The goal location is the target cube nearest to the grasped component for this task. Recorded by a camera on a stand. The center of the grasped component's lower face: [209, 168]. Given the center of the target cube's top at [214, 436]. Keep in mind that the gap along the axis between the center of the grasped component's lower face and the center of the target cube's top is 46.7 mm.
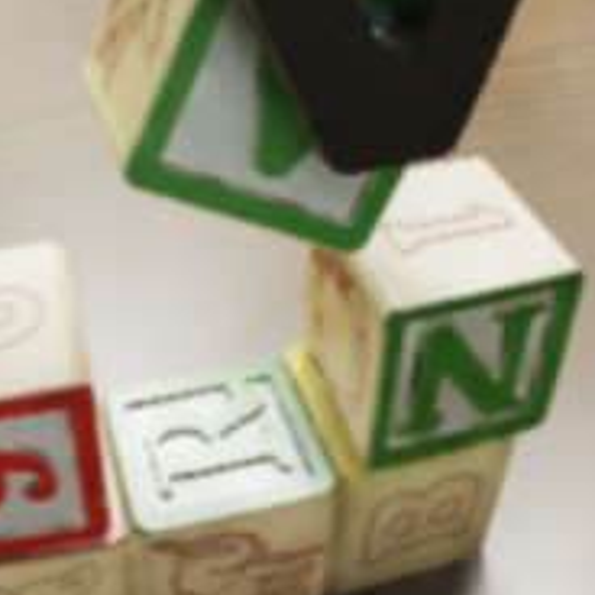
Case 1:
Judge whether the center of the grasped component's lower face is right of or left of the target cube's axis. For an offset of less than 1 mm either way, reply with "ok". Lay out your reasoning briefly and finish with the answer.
Lower end at [209, 168], target cube at [214, 436]
Gap along the axis ≈ 46.7 mm
Pushed straight on, it lands at [216, 438]
Its miss has a component of 2.1 px right
Scale that way ≈ 6.74 px/mm
Offset = 2.1 / 6.74 = 0.3 mm
Answer: ok

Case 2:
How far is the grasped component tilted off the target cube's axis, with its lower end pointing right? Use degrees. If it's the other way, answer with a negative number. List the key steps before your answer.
Lower end at [209, 168]
10 mm back along its center line: [243, 92]
If it were straight, that would be at [205, 92]
The difference has a component of 38.6 px right
At about 8.74 px/mm, that's 38.6 / 8.74 = 4.4 mm
Its tail end leans asin(4.4 / 10) = 26° that way, so its lower end points left
Answer: -26

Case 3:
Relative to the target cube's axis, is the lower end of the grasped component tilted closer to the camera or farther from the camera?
Closer

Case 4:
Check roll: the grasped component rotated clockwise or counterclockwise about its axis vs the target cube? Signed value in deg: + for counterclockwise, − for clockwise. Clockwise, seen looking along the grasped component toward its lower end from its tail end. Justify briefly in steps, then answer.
Across its lower end, its midline runs from [94, 131] to [312, 202]
Matched to the target cube, that would run from [95, 133] to [311, 200]
So it's rolled about 2° clockwise
Answer: -2

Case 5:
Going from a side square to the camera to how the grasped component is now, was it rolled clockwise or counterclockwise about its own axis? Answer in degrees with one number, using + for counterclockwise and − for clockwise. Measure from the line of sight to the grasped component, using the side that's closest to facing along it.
24

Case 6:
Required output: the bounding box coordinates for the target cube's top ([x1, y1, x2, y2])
[97, 350, 344, 537]

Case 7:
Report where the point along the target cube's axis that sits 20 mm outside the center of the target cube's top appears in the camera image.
[212, 336]

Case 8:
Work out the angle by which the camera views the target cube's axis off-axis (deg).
42°

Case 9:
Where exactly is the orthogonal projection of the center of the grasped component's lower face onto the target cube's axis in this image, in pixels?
[206, 166]
